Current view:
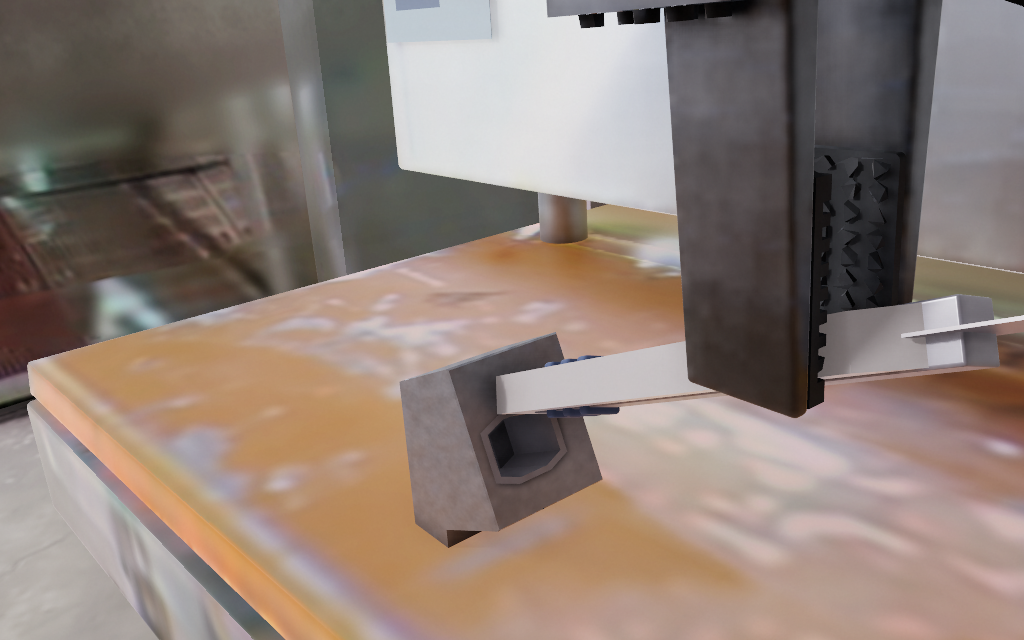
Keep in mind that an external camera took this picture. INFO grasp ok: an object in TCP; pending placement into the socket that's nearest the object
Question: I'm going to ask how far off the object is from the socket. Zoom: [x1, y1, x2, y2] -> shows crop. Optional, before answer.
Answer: [400, 250, 680, 530]
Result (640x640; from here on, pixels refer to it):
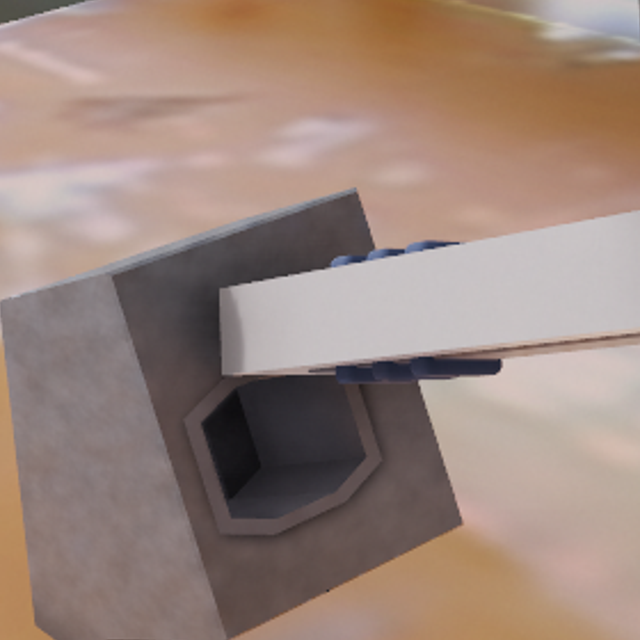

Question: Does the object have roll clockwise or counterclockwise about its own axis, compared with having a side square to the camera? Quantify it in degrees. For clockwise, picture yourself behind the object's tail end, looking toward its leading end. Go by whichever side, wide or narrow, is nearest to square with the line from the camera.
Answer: clockwise, 7°

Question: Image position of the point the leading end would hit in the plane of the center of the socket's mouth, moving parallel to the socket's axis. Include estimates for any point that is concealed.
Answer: (284, 333)

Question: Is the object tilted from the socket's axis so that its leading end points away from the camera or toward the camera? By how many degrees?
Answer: away, 2°

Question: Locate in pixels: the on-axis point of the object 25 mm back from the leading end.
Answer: (414, 314)

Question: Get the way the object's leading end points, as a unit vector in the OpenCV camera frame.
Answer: [-0.52, 0.15, 0.84]

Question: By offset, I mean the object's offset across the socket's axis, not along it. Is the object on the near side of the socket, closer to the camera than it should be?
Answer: No

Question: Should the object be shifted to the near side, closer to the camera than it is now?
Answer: Yes

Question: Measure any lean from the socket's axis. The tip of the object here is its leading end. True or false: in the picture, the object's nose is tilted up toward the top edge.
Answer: True

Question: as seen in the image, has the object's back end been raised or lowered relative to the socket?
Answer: it's been lowered.

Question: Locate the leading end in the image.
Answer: (289, 332)

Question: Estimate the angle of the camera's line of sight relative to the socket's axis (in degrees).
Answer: 35°

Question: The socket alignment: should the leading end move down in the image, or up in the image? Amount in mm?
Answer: down, 12 mm

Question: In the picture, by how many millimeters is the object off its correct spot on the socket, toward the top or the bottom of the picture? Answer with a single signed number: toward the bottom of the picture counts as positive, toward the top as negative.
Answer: -12 mm

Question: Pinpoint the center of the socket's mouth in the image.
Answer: (285, 440)
